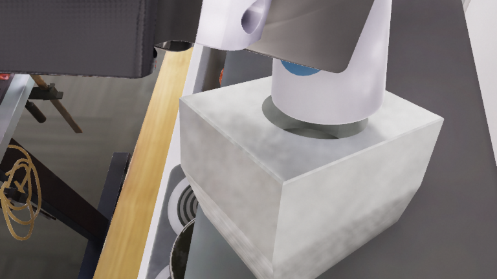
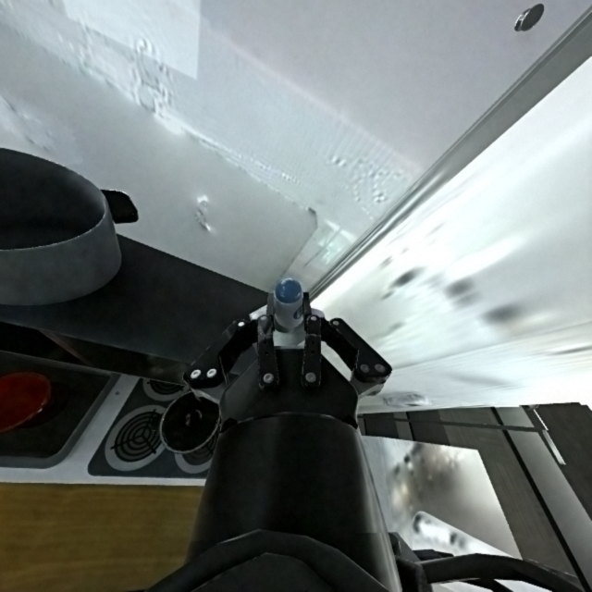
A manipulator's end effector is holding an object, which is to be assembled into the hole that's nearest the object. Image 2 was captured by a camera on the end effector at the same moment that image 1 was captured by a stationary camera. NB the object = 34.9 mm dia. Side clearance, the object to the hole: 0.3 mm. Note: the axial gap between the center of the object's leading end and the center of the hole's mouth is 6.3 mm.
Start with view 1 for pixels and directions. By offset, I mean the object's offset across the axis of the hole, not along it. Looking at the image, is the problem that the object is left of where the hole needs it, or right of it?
It's right of it.
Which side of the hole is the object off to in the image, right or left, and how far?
Right, 3.1 mm
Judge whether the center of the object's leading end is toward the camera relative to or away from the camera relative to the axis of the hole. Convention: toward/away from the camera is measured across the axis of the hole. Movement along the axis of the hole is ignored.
toward
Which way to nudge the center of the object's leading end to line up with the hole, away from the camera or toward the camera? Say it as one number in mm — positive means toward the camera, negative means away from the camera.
-4.4
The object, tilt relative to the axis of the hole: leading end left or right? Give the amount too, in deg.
5.9° right
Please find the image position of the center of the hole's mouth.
(314, 111)
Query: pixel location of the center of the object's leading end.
(326, 101)
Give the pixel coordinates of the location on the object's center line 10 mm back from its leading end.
(327, 71)
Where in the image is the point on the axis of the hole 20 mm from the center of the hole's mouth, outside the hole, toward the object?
(324, 54)
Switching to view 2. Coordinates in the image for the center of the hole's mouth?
(285, 320)
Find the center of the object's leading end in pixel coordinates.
(289, 316)
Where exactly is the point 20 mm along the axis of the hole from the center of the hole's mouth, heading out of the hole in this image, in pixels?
(285, 310)
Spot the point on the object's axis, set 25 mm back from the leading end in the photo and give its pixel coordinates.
(289, 304)
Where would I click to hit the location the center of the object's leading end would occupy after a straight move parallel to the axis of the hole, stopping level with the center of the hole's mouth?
(289, 319)
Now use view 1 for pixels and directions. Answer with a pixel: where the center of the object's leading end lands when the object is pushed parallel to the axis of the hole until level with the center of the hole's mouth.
(322, 118)
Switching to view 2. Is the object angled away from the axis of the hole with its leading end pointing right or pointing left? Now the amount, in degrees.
1.0° right
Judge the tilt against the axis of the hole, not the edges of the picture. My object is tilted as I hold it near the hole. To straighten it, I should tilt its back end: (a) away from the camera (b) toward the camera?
a
